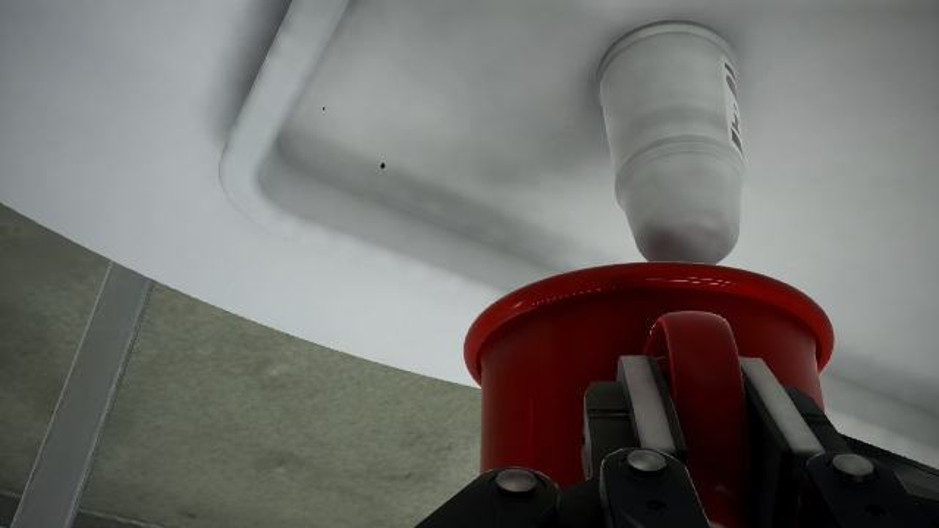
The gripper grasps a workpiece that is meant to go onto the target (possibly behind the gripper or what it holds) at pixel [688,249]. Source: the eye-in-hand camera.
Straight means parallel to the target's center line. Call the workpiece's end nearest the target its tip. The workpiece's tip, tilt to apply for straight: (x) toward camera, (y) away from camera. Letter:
y
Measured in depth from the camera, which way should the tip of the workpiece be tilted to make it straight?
Away from the camera
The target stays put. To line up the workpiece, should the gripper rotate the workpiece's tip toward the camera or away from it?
Rotate the tip 7° away from the camera.
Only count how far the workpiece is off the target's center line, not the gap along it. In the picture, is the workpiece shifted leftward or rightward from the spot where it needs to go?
It's shifted leftward.
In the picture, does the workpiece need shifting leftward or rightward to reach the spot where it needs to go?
It needs shifting rightward.
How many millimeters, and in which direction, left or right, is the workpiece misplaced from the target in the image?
14.7 mm, left
